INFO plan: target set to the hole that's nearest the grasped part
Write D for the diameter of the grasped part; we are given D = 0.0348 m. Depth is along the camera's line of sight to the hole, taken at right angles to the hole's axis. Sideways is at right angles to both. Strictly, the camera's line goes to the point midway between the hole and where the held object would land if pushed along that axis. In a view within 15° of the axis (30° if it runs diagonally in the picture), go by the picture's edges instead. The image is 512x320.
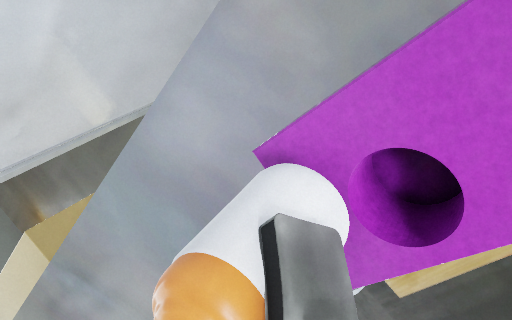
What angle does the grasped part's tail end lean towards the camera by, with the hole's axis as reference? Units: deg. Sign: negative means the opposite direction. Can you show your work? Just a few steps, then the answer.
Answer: If it were straight, the grasped part would be seen about 40° from end-on
It's seen about 39° from end-on
Its tail end leans 40 - 39 = 1° nearer to the camera, so its leading end points further from the camera
Answer: 1
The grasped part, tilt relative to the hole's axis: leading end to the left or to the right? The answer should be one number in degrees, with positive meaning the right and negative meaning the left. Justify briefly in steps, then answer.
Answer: Leading end at [299, 209]
50 mm back along its center line: [208, 317]
If it were straight, that would be at [207, 317]
The difference has a component of 1.4 px to the right
At about 4.44 px/mm, that's 1.4 / 4.44 = 0.3 mm
Its tail end leans asin(0.3 / 50) = 0° that way
Answer: 0
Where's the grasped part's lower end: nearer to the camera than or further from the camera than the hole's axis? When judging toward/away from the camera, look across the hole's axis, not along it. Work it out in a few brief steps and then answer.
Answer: Leading end at [299, 209], hole at [401, 199]
Gap along the axis ≈ 16.7 mm
Pushed straight in, it lands at [318, 186]
Its miss has a component of 34.1 px further from the camera
Scale that way ≈ 2.5 px/mm
Offset = 34.1 / 2.5 = 13.6 mm
Answer: further
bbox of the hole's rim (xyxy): [347, 147, 464, 246]
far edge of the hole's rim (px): [374, 235]
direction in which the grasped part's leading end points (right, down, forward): [0.49, -0.39, 0.78]
